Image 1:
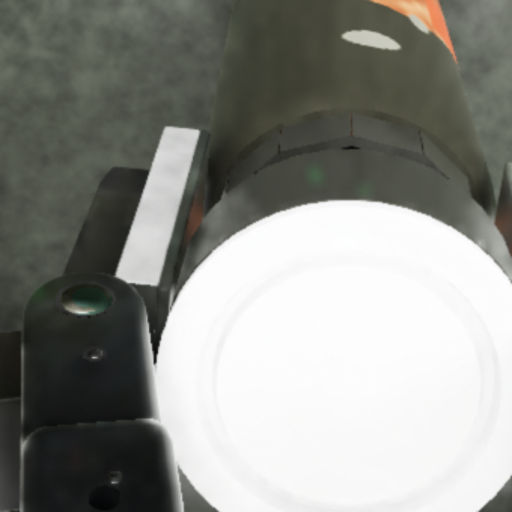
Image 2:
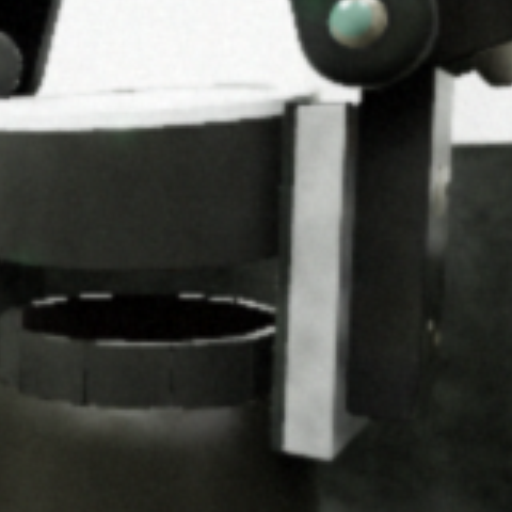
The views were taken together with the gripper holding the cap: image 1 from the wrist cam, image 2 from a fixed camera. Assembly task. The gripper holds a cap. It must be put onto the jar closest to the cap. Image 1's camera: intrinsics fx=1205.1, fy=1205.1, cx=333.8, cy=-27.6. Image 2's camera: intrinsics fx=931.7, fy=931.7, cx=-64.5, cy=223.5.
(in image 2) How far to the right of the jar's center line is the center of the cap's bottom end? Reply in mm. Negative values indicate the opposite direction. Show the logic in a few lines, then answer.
Leading end at (142, 233), jar at (140, 315)
Gap along the axis ≈ 10.3 mm
Pushed straight on, it lands at (143, 315)
Its miss has a component of 3.0 px right
Scale that way ≈ 8.24 px/mm
Offset = 3.0 / 8.24 = 0.4 mm
=> 0.4
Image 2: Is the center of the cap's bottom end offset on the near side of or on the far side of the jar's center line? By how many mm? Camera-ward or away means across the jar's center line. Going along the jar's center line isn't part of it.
far side, 0.1 mm
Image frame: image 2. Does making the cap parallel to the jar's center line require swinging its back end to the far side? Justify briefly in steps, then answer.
If it were straight, the cap would be seen about 85° from end-on
It's seen about 79° from end-on
Its back end leans 85 - 79 = 6° to the near side, so its leading end points to the far side
=> yes
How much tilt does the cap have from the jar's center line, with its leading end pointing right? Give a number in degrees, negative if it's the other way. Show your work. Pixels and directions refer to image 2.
Leading end at (142, 233)
10 mm back along its center line: (139, 152)
If it were straight, that would be at (140, 151)
The difference has a component of 1.3 px left
At about 8.39 px/mm, that's 1.3 / 8.39 = 0.2 mm
Its back end leans asin(0.2 / 10) = 1° that way, so its leading end points right
=> 1
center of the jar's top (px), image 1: (347, 262)
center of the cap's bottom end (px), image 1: (347, 311)
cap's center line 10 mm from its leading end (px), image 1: (347, 355)
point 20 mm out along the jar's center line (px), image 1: (352, 359)
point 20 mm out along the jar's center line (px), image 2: (137, 154)
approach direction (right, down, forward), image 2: [0.03, 1.00, 0.08]
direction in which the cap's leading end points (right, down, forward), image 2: [0.07, 0.98, 0.18]
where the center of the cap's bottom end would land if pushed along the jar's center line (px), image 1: (345, 264)
